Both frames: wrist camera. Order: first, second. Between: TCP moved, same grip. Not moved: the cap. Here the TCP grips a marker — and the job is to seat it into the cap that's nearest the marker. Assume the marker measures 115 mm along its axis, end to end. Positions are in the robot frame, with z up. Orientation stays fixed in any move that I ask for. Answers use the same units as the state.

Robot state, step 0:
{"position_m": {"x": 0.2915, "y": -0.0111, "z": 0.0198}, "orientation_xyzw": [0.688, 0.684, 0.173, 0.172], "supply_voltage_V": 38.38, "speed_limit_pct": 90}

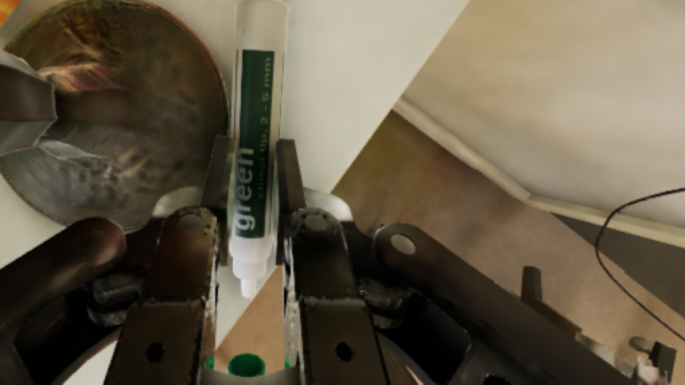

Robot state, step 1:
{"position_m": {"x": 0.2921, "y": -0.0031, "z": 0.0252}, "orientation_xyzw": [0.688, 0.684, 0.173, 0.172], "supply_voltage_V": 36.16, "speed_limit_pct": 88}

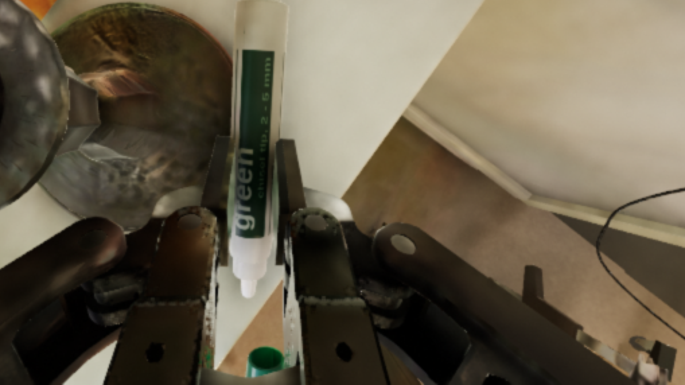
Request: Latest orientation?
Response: [0.688, 0.684, 0.173, 0.172]
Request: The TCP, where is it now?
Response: {"x": 0.2921, "y": -0.0031, "z": 0.0252}
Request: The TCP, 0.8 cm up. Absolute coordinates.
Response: {"x": 0.2921, "y": -0.0031, "z": 0.0332}
